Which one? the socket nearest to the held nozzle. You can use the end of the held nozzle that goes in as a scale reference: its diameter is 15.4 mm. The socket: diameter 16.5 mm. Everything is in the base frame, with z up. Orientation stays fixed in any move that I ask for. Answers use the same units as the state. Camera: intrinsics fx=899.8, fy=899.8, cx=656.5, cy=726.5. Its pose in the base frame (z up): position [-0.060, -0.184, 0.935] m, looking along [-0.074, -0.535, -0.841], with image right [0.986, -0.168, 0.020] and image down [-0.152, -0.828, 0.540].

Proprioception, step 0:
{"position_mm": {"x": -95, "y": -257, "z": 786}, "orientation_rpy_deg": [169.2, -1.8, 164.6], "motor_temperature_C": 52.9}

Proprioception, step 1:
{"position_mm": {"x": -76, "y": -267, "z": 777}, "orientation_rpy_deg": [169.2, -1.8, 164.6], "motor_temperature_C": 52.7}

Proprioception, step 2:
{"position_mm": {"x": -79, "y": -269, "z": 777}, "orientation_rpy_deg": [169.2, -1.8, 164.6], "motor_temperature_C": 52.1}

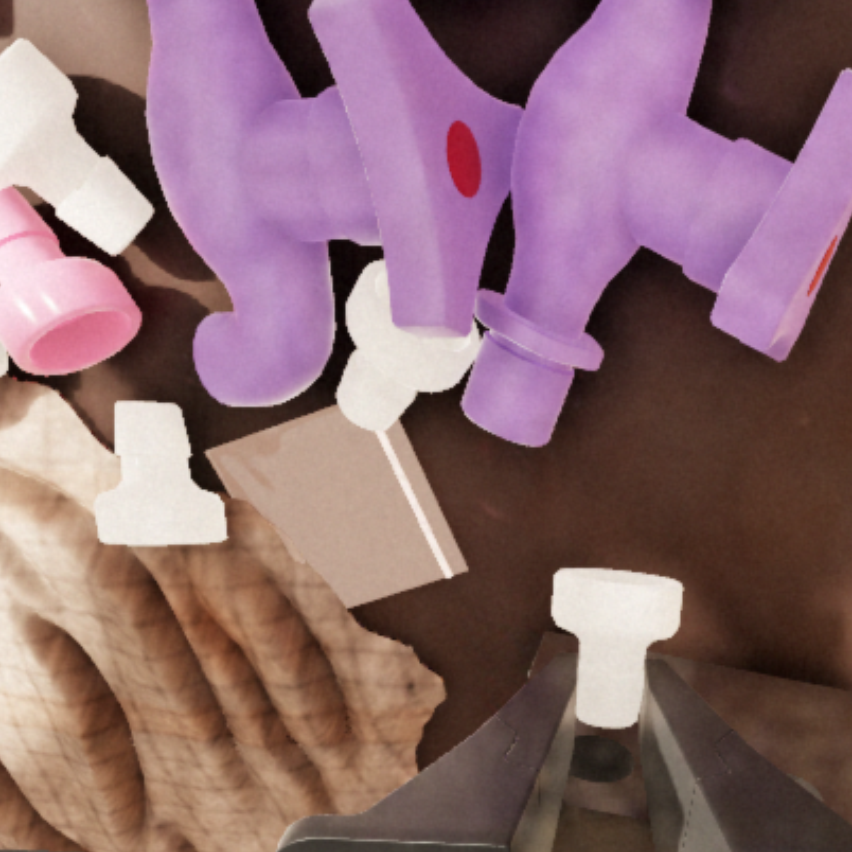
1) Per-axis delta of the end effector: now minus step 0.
{"x": 16, "y": -12, "z": -9}

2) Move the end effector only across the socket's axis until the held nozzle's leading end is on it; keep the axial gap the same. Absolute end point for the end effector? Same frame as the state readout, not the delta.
{"x": -80, "y": -269, "z": 777}
